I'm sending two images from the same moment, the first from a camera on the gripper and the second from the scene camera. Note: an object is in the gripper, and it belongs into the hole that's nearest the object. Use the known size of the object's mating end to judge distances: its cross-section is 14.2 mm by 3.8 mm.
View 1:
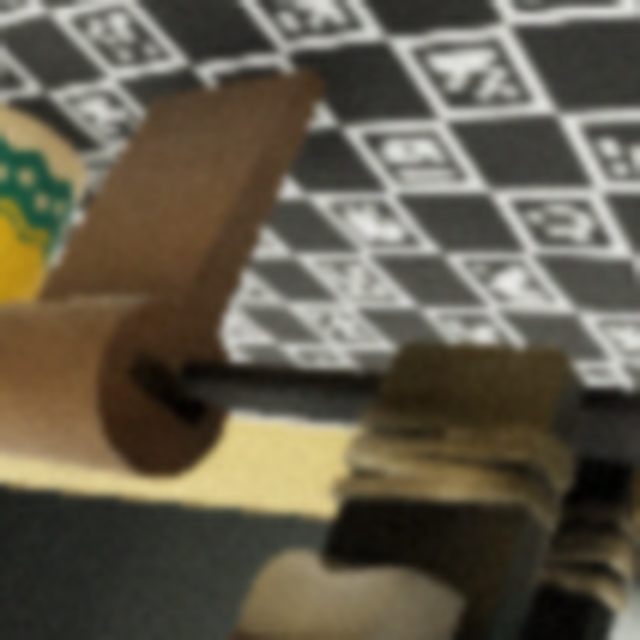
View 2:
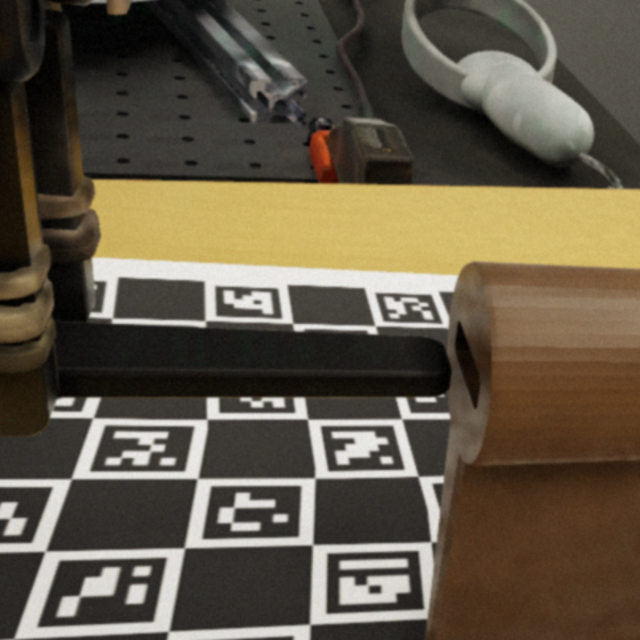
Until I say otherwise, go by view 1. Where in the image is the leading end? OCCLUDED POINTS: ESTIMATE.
(200, 385)

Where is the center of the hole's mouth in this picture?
(168, 389)

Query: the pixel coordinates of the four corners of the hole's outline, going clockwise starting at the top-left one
(140, 346), (208, 400), (195, 429), (125, 377)

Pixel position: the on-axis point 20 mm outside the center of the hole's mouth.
(267, 396)

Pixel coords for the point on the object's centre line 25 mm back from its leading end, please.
(328, 398)

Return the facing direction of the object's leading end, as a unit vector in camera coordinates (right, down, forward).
[-0.79, -0.10, 0.61]

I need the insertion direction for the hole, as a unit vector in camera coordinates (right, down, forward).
[-0.79, -0.08, 0.61]

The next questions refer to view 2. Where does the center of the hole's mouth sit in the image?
(466, 363)

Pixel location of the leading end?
(448, 365)

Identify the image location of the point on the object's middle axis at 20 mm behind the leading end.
(290, 362)

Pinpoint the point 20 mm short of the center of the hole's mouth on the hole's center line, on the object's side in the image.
(304, 362)

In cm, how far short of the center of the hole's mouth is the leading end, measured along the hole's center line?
0.14 cm

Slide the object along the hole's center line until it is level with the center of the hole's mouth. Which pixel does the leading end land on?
(458, 365)

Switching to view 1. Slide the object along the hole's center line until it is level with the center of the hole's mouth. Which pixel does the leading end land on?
(193, 385)

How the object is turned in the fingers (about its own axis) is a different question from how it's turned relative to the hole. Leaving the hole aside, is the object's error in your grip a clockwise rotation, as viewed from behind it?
No

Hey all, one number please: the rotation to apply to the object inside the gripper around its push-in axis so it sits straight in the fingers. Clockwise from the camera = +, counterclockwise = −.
6°

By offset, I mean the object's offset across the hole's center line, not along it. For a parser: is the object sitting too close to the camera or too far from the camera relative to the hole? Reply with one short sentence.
It is too far from the camera.

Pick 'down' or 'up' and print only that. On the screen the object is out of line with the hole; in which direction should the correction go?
down

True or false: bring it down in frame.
True

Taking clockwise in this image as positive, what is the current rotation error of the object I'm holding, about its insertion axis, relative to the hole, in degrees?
-7°

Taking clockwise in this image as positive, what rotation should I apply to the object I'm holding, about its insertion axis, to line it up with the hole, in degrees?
+7°

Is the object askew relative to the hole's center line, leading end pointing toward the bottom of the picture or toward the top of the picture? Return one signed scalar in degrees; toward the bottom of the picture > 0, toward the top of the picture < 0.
-1
